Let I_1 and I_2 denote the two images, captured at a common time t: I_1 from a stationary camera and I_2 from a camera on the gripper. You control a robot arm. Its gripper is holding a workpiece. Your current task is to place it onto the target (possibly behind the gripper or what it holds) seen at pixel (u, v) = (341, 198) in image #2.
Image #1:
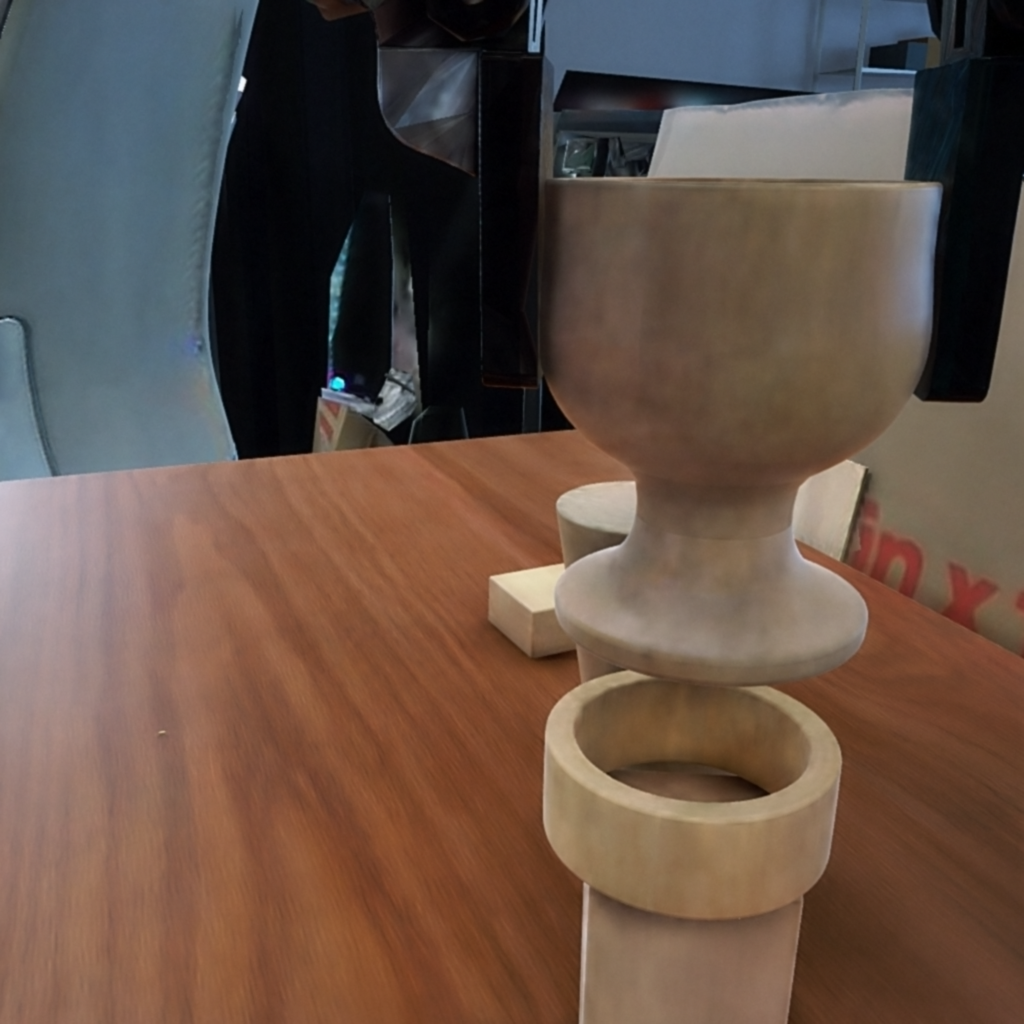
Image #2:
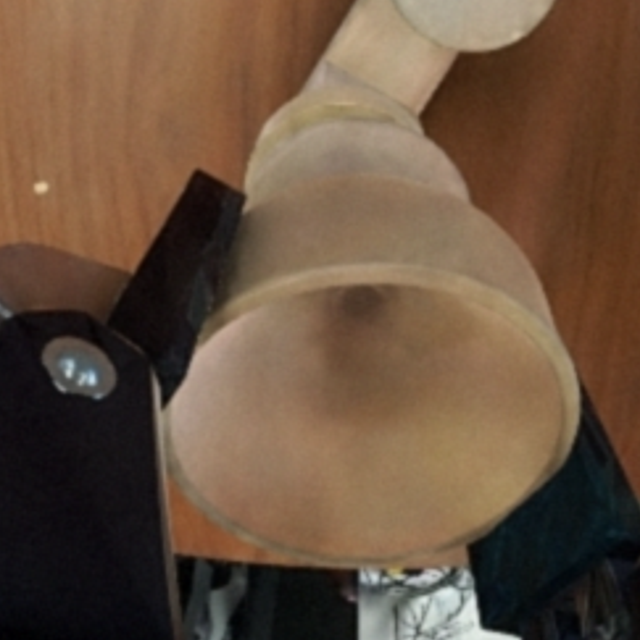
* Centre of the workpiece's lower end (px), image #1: [705, 619]
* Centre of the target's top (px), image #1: [690, 733]
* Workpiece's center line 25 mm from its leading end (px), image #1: [718, 442]
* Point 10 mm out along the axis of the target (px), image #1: [695, 668]
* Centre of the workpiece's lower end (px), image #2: [356, 223]
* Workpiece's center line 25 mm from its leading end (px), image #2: [359, 294]
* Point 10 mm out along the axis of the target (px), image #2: [341, 219]
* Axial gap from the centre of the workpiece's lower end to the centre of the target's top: 16.0 mm
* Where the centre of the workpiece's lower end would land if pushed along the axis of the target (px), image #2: [354, 188]
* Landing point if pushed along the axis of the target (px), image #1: [697, 722]

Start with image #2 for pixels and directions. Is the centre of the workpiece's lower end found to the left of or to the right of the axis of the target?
Right

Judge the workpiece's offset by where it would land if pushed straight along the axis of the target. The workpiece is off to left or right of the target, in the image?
Right

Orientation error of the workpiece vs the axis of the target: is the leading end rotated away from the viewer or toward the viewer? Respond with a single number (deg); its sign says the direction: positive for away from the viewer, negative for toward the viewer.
1

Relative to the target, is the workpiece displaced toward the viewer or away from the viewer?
Toward the viewer

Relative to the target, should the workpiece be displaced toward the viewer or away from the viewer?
Away from the viewer
